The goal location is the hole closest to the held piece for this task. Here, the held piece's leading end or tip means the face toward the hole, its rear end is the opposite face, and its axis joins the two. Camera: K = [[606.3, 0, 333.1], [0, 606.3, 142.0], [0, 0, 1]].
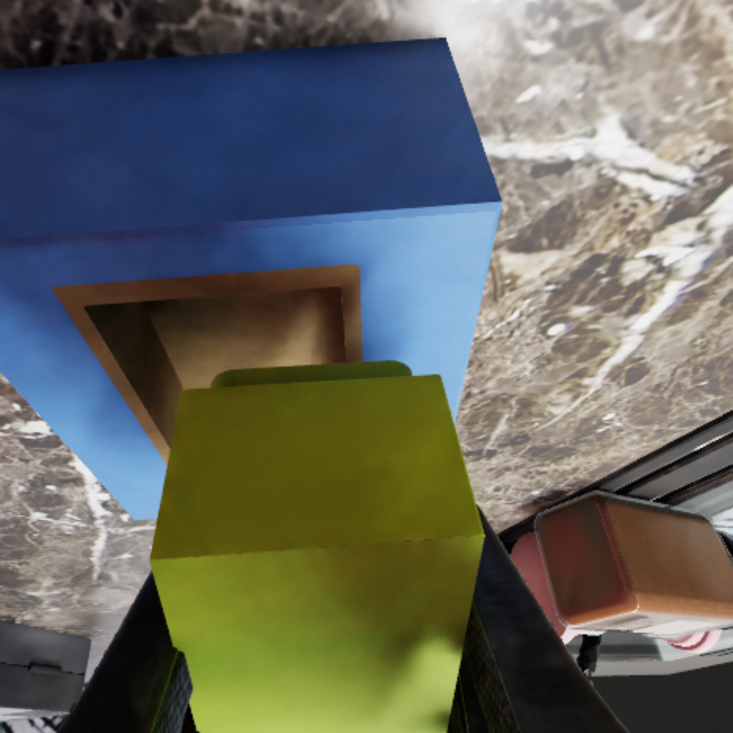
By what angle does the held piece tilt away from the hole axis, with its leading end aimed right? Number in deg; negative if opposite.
0
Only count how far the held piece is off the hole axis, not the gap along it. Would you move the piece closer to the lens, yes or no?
No
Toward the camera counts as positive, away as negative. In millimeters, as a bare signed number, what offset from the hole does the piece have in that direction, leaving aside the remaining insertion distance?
6
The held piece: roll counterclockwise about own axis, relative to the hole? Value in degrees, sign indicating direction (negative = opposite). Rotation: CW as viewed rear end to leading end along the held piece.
-3
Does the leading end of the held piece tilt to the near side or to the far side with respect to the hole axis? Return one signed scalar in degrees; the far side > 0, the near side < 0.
15
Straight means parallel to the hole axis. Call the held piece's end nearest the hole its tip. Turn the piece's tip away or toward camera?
toward
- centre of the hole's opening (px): (247, 401)
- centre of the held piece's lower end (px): (316, 498)
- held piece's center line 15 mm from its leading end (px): (321, 612)
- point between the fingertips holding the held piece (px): (319, 542)
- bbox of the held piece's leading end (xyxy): [207, 356, 413, 604]
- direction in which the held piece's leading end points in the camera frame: [-0.06, -0.48, 0.88]
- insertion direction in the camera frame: [-0.06, -0.68, 0.73]
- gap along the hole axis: 18 mm
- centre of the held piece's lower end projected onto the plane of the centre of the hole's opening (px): (313, 384)
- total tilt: 15°
